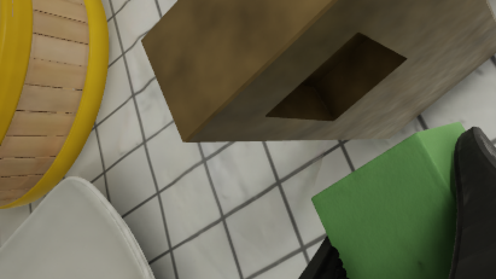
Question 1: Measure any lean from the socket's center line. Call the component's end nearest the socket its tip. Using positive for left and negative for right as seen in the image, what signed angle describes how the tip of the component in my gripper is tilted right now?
-5°
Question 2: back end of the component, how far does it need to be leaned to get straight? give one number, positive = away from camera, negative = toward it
-6°
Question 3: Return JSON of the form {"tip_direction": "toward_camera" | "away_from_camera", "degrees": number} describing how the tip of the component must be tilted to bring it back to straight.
{"tip_direction": "away_from_camera", "degrees": 6}
